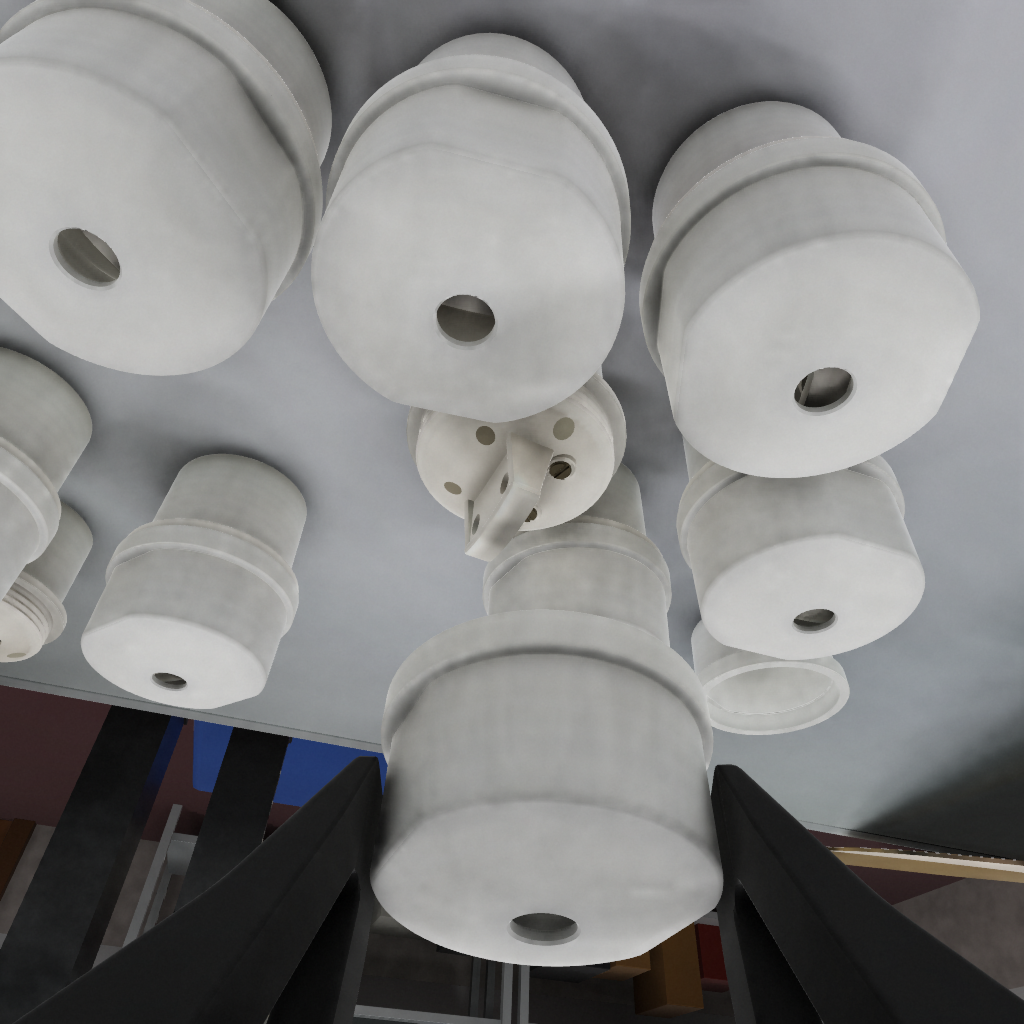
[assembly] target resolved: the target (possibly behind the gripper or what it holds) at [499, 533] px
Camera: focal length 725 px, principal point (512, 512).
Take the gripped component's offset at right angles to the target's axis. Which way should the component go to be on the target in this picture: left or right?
left
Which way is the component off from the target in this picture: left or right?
right
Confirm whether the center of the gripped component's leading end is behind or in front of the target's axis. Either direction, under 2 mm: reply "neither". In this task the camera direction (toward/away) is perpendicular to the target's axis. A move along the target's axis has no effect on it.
neither
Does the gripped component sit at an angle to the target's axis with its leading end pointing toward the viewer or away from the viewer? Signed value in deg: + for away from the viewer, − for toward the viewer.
10
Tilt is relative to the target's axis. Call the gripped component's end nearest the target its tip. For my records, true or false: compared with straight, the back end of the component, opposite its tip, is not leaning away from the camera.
True
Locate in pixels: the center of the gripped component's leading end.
(545, 720)
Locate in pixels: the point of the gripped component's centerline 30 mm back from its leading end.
(543, 919)
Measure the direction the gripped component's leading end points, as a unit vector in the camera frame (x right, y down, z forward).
[0.04, -0.61, 0.79]
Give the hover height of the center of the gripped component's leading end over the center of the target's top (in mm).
39.5 mm
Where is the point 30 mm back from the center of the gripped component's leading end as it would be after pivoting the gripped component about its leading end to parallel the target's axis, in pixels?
(543, 933)
